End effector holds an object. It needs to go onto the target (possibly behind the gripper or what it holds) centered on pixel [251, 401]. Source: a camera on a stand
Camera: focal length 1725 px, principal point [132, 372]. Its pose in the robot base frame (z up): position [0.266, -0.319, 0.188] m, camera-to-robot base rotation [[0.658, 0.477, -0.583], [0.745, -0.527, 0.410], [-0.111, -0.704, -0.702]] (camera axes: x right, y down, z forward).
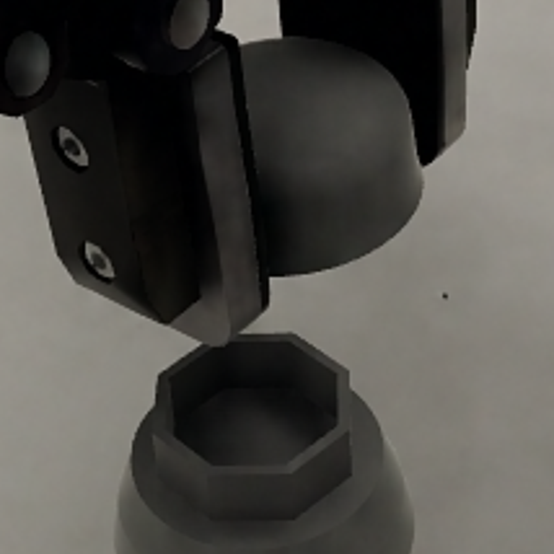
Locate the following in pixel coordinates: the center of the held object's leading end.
[284, 187]
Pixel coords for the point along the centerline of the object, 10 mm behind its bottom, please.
[276, 114]
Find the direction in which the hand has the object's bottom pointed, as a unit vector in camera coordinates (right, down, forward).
[0.14, 0.72, 0.68]
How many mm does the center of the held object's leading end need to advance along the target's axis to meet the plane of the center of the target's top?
24.4 mm
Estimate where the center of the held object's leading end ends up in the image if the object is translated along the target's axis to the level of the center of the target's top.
[294, 341]
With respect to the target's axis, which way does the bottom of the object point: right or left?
Right
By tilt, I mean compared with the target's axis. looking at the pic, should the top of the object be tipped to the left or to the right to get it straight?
right
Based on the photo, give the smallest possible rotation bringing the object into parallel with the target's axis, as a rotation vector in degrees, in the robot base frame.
[0, 2, 0]
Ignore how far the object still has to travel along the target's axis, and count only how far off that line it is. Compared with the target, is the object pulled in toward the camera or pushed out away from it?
Pushed out
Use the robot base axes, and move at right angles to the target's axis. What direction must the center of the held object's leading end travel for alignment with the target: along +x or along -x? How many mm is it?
+x, 3.4 mm
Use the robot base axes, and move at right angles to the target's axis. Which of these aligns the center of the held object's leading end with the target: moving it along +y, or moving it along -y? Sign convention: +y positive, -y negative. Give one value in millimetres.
-10.6
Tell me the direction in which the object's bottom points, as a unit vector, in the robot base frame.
[0.04, 0.00, -1.00]
